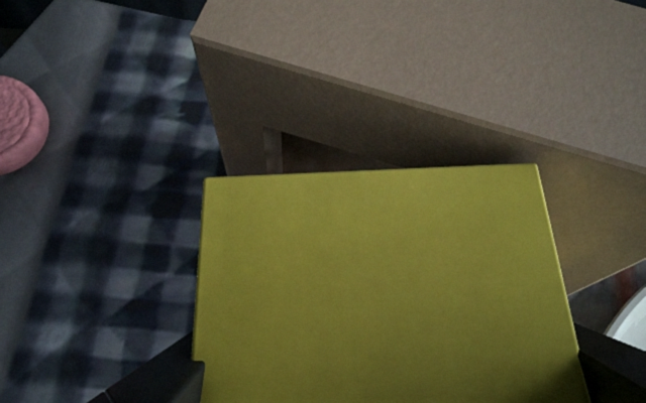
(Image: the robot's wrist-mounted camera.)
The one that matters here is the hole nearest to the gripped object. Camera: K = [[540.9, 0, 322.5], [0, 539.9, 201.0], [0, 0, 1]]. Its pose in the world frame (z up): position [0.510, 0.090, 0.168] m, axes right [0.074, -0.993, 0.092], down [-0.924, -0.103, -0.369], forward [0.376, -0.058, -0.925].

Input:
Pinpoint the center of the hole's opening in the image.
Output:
[375, 217]

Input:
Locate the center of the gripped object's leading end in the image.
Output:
[363, 231]

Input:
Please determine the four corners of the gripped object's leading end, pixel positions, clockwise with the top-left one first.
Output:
[202, 176], [537, 161], [466, 266], [253, 275]

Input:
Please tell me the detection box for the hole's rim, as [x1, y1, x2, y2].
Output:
[262, 125, 534, 280]

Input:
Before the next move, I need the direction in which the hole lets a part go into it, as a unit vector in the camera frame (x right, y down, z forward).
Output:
[0.30, -0.88, 0.38]

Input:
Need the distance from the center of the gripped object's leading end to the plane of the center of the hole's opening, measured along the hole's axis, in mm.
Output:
11.4

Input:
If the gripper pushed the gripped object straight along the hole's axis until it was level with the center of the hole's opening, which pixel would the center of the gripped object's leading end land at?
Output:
[376, 187]

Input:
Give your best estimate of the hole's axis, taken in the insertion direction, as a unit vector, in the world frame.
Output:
[0.97, -0.23, 0.00]

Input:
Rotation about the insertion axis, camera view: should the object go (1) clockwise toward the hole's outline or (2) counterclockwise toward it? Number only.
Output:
1

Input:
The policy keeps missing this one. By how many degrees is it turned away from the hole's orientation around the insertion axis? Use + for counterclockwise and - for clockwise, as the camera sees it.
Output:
5°

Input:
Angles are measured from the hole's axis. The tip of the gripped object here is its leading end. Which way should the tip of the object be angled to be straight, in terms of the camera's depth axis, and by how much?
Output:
Toward the camera, 2°

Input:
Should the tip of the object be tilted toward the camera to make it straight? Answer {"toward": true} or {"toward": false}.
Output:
{"toward": true}

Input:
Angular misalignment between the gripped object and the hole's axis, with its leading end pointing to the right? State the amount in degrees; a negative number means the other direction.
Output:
-19

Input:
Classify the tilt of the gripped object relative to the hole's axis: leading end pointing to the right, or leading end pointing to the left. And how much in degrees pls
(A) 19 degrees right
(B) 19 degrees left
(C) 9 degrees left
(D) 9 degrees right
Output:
B

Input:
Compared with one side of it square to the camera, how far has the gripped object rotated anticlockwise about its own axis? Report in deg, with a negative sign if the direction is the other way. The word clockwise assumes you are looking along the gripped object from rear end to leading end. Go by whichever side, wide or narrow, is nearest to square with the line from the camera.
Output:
-3

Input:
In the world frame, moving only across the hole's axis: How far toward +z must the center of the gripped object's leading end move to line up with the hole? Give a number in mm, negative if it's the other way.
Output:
-17.3

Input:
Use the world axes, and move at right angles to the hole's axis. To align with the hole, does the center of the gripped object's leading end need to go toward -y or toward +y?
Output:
-y

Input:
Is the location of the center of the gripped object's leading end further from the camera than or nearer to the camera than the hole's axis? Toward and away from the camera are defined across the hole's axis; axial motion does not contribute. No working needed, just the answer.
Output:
nearer

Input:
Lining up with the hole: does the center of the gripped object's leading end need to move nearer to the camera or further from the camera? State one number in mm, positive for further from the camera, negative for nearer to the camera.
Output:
17.5
